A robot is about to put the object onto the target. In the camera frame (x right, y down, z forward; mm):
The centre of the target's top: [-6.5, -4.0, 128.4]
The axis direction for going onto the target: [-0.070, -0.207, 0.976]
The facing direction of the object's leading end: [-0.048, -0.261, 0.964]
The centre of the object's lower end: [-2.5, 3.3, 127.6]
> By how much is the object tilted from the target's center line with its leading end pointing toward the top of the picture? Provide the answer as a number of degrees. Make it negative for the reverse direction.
3
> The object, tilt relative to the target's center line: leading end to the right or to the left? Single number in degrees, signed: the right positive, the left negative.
1
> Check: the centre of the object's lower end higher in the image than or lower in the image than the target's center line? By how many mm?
7.1 mm lower
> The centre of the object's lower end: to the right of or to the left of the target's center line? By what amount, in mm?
3.8 mm right
